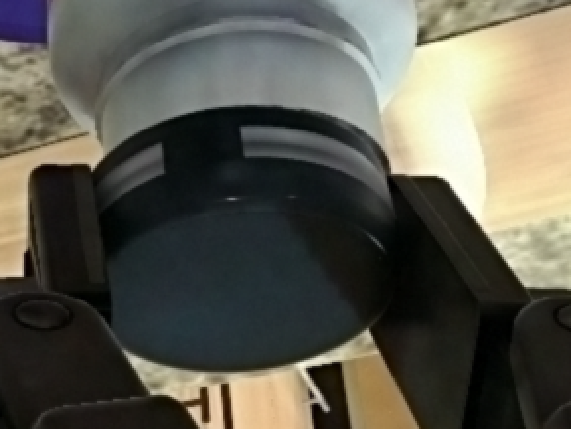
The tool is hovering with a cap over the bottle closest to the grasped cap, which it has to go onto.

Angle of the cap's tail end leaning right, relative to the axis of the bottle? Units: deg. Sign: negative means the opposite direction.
1.4
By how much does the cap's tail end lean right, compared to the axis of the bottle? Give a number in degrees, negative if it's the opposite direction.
1.4
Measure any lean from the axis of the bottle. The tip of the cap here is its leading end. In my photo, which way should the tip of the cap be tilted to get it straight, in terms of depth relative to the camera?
Toward the camera
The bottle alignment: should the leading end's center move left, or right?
right
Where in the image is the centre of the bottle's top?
(246, 195)
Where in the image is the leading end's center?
(229, 204)
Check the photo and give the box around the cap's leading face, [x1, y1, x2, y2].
[77, 103, 385, 289]
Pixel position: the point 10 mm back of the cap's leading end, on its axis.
(238, 269)
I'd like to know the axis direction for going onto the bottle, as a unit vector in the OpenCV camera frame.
[0.02, -0.80, 0.59]
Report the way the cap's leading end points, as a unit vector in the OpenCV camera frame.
[0.01, -0.78, 0.63]
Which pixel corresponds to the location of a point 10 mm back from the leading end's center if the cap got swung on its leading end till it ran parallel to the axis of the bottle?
(236, 271)
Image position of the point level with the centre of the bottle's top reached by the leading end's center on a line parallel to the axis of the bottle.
(228, 194)
